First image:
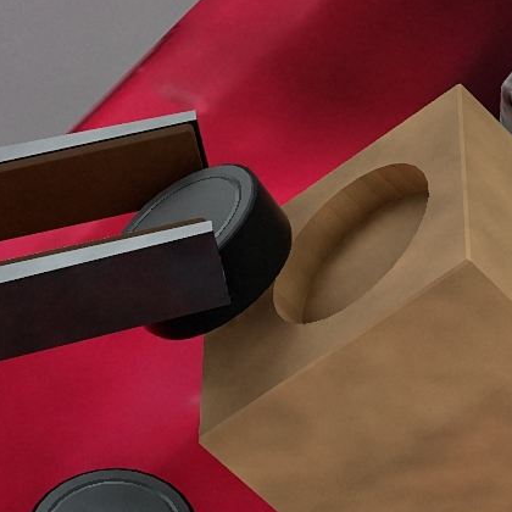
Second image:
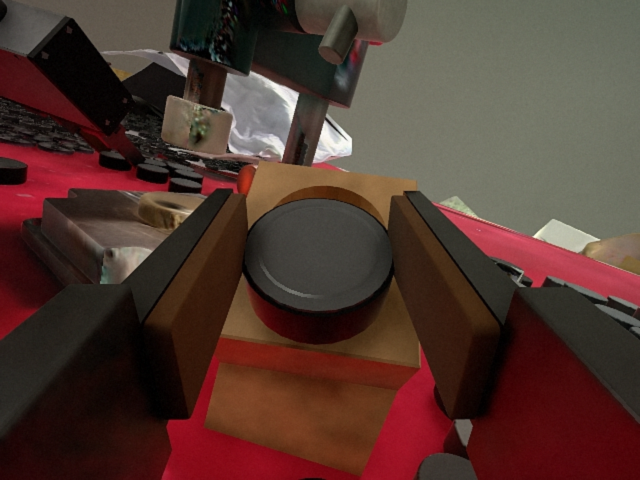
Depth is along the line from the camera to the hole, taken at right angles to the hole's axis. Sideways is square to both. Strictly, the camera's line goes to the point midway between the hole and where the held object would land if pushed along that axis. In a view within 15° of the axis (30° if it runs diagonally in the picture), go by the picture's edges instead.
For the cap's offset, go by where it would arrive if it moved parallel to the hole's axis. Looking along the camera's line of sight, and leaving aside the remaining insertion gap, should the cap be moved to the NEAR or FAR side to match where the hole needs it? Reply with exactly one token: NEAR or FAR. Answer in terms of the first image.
NEAR
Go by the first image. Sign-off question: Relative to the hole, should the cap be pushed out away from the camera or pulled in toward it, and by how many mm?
In toward the camera, 10.1 mm
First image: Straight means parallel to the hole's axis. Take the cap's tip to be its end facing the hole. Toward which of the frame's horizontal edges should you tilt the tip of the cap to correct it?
Toward the top edge
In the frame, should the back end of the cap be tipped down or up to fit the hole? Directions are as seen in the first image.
down
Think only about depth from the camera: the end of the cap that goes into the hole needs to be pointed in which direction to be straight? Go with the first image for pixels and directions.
Toward the camera
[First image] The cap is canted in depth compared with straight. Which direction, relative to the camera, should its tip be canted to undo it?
Toward the camera
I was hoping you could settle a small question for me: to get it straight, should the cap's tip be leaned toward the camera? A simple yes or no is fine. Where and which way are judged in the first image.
Yes
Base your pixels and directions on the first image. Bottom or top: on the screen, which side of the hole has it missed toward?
bottom
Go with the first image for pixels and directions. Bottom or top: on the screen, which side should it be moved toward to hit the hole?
top
